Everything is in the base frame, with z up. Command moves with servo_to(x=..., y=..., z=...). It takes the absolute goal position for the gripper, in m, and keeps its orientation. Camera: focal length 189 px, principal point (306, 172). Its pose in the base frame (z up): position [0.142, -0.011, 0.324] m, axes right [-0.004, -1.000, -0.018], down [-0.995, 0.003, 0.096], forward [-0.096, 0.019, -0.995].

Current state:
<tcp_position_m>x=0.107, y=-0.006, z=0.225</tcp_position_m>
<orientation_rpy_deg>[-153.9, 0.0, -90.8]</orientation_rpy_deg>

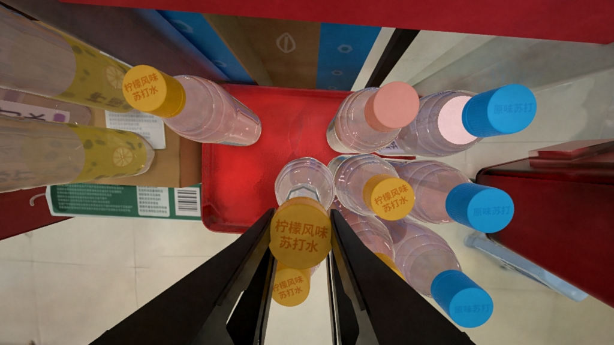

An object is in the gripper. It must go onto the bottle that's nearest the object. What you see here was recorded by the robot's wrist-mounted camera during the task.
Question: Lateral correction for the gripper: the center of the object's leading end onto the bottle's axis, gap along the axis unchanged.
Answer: servo_to(x=0.111, y=-0.006, z=0.225)
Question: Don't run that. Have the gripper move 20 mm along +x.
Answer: servo_to(x=0.127, y=-0.006, z=0.225)
